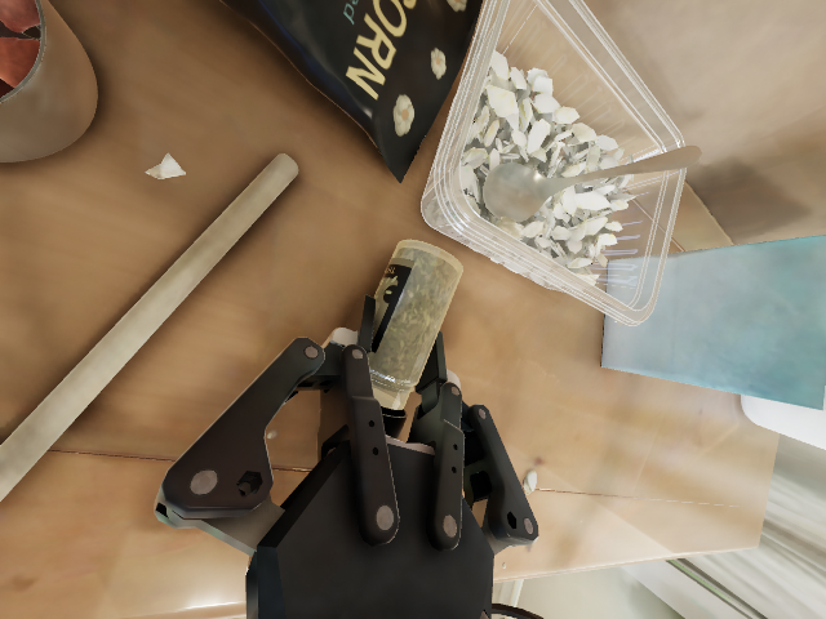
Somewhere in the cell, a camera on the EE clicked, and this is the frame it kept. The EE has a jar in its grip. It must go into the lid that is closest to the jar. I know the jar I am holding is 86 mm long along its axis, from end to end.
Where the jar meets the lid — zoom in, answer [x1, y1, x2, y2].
[220, 200, 460, 440]
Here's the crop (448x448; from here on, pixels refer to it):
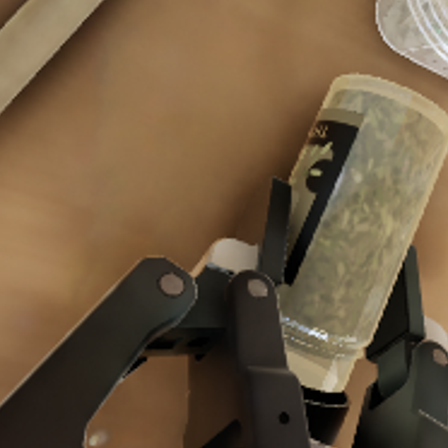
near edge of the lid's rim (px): (273, 389)
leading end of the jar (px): (286, 363)
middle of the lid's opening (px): (280, 372)
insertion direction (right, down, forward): [-0.37, 0.92, -0.14]
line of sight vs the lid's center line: 78°

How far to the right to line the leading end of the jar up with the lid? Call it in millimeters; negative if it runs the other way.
-0.6
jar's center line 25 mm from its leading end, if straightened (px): (317, 284)
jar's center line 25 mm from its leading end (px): (319, 284)

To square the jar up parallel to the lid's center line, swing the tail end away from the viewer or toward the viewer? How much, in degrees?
1° away

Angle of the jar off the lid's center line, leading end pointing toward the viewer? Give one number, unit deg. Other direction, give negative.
-1
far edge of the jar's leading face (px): (290, 351)
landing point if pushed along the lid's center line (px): (282, 371)

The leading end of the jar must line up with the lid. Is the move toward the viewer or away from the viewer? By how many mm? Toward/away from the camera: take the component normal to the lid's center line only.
Unclear from this view: probably between 15.0 mm toward and 1.0 mm toward. I'd look again from closer, or from another side.
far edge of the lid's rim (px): (285, 360)

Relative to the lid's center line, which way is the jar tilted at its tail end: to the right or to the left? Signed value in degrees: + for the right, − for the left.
1
